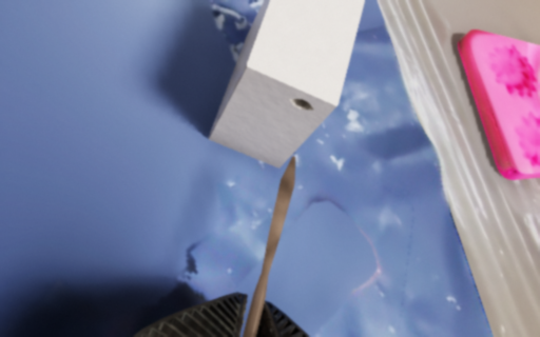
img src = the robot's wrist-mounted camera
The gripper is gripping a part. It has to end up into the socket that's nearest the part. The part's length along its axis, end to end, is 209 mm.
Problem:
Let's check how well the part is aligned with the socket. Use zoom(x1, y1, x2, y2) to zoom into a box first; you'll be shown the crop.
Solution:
zoom(220, 70, 400, 250)
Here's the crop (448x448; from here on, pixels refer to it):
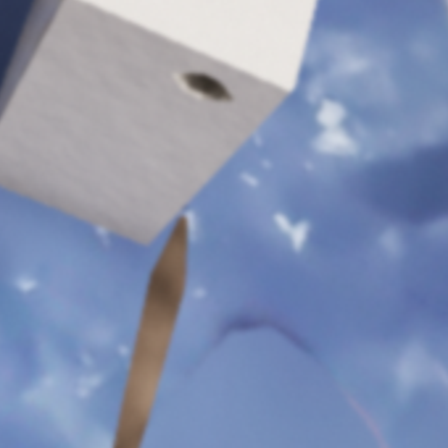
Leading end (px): (183, 217)
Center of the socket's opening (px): (203, 87)
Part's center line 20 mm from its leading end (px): (152, 344)
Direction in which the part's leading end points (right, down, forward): [0.23, -0.86, 0.46]
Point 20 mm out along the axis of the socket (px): (166, 211)
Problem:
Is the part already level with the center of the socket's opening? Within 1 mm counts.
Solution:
No
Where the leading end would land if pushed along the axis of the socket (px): (205, 140)
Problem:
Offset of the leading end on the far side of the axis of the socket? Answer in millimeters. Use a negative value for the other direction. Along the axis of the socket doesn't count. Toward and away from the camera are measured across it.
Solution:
13.1
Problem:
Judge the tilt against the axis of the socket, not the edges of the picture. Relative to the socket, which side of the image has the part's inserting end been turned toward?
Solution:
Left
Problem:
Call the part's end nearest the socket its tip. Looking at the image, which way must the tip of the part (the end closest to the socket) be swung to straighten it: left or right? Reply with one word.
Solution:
right
